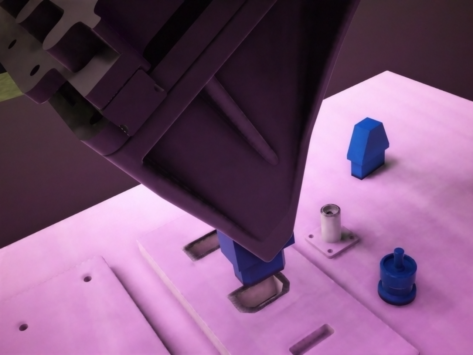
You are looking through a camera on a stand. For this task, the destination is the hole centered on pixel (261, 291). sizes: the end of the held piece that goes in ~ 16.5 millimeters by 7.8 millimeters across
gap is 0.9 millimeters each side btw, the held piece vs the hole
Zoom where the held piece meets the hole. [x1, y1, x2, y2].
[200, 205, 350, 355]
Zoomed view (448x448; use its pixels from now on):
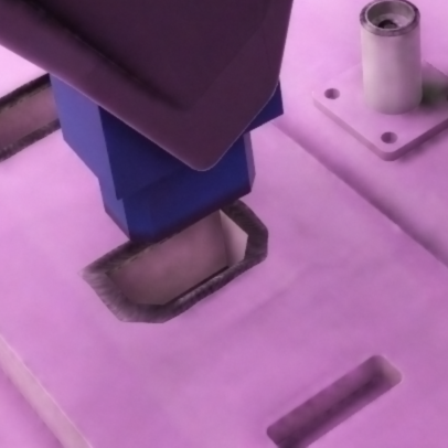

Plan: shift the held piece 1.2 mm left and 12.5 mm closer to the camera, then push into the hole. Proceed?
Not yet. That move goes the wrong way. Twist the held piece 3.6° counterclockwise, as seen from its tail end. Shift the held piece 1.2 mm left and 12.5 mm farther from the camera. Then slide it straight in.

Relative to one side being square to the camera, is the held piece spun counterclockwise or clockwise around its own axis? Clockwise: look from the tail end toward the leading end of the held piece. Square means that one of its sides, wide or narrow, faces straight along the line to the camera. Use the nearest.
counterclockwise

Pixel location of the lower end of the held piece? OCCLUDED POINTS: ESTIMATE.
[185, 197]

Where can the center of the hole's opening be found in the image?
[184, 259]

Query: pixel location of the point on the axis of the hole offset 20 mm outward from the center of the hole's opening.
[166, 144]

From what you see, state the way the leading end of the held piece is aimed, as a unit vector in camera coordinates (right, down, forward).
[0.15, 0.82, 0.56]

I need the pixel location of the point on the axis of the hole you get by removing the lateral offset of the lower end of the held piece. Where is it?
[163, 123]

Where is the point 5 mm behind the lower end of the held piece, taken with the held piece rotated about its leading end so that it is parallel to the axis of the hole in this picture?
[180, 165]

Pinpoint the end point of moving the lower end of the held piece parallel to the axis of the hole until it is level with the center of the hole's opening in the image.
[205, 335]
